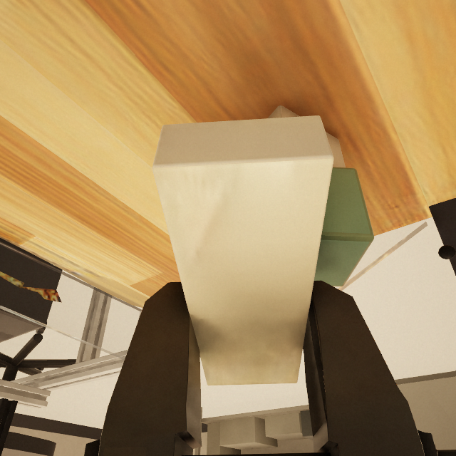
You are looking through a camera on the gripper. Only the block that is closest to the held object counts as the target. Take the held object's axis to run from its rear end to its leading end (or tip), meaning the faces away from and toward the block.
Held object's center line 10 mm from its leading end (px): (248, 299)
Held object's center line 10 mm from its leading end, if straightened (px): (247, 301)
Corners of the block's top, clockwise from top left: (273, 234), (378, 238), (345, 288), (260, 285)
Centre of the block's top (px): (313, 264)

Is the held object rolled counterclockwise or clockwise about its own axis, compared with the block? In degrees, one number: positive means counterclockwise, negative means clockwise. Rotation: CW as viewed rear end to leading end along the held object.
7

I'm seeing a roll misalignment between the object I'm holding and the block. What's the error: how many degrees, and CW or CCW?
7° CCW

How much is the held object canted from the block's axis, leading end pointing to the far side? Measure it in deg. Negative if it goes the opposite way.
7

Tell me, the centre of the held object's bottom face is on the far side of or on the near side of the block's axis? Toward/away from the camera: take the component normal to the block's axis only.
Near side

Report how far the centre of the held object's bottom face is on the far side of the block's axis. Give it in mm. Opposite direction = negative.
-15.9

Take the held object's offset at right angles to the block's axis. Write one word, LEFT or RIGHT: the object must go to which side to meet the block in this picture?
RIGHT
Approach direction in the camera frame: [0.01, -0.80, 0.60]
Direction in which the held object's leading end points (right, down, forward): [0.00, -0.72, 0.70]
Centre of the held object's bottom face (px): (246, 267)
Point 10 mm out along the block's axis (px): (317, 293)
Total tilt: 8 deg
